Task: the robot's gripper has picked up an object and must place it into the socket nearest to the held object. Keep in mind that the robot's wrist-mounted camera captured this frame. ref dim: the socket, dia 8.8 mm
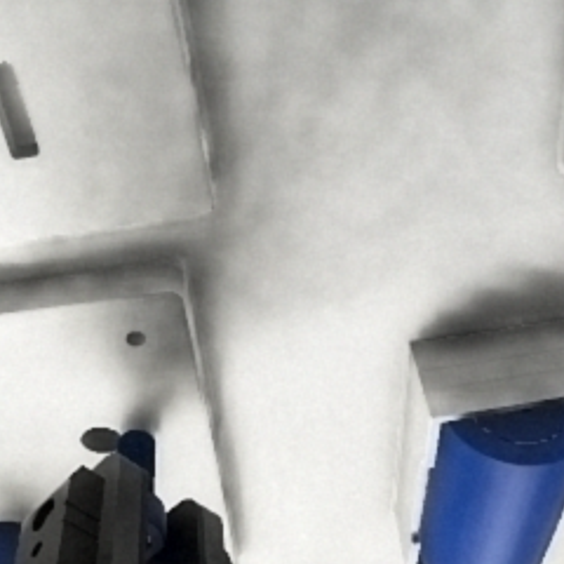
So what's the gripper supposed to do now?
Swing the object's back end 12° to the far side, pivoting on its leading end. Move the object 7.3 mm left and 3.1 mm to the far side. Then push it straight in.

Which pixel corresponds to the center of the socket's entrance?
[101, 440]

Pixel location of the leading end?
[136, 442]

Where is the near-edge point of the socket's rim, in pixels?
[101, 427]

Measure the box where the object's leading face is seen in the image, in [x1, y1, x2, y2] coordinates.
[116, 427, 155, 457]

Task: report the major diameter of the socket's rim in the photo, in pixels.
41

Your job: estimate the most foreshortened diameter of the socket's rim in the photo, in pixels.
25

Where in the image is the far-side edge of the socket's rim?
[101, 453]

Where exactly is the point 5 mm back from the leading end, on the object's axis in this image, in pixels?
[135, 458]

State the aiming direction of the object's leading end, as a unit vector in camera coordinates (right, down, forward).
[0.08, -0.50, 0.86]

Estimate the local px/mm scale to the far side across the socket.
2.8

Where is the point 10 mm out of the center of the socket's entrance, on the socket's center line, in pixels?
[99, 478]

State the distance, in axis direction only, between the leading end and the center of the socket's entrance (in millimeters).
2.5

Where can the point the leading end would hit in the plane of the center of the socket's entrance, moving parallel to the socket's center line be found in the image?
[136, 433]
